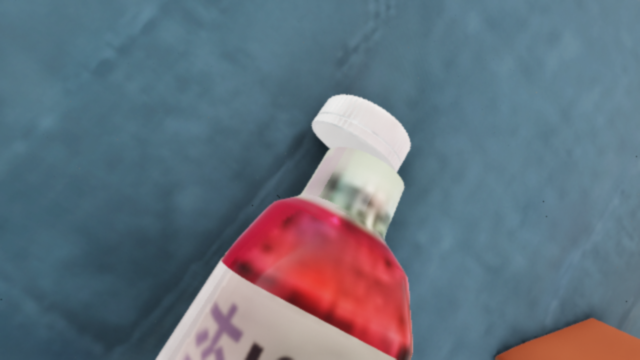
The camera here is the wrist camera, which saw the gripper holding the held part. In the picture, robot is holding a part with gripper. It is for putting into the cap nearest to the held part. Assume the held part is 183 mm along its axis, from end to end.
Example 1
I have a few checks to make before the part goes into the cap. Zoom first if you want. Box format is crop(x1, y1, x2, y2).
crop(180, 30, 510, 360)
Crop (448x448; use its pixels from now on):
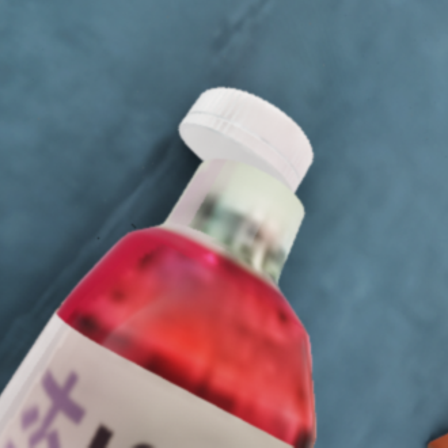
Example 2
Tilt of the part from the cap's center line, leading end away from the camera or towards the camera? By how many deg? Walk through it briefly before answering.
If it were straight, the part would be seen about 77° from end-on
It's seen about 67° from end-on
Its back end leans 77 - 67 = 10° towards the camera, so its leading end points away from the camera
Answer: 10 degrees away
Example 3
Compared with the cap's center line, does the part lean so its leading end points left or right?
left
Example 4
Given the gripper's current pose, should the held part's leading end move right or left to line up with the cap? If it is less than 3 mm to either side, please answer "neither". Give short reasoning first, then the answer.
Leading end at (248, 193), cap at (233, 163)
Gap along the axis ≈ 5.4 mm
Pushed straight in, it lands at (258, 178)
Its miss has a component of 29.0 px right
Scale that way ≈ 3.36 px/mm
Offset = 29.0 / 3.36 = 8.6 mm
Answer: left
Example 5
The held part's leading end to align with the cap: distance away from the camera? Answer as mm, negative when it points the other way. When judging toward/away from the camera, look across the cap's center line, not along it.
+0.8
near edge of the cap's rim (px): (241, 145)
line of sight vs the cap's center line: 74 degrees
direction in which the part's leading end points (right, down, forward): [0.48, -0.83, 0.27]
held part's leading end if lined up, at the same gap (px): (223, 178)
